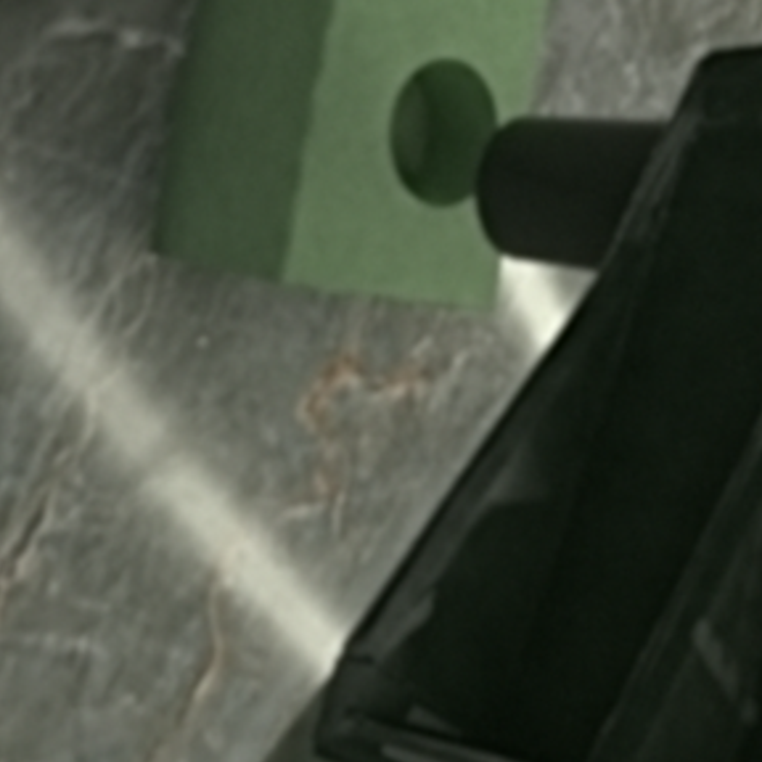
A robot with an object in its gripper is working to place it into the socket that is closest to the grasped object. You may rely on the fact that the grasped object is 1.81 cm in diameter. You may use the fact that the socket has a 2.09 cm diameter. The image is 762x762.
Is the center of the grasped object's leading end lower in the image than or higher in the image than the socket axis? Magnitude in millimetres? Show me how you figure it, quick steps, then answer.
Leading end at (521,187), socket at (446,133)
Gap along the axis ≈ 20.9 mm
Pushed straight in, it lands at (410,176)
Its miss has a component of 46.6 px toward the bottom of the picture
Scale that way ≈ 7.33 px/mm
Offset = 46.6 / 7.33 = 6.4 mm
=> 6.4 mm lower
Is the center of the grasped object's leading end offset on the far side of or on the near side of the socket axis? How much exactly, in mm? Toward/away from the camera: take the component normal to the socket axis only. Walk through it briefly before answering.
Leading end at (521,187), socket at (446,133)
Gap along the axis ≈ 20.9 mm
Pushed straight in, it lands at (410,176)
Its miss has a component of 32.2 px to the near side
Scale that way ≈ 5.4 px/mm
Offset = 32.2 / 5.4 = 6.0 mm
=> 6.0 mm to the near side
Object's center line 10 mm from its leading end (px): (584,193)
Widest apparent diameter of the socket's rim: 151 px
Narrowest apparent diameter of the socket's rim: 110 px
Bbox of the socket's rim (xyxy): [388, 57, 498, 208]
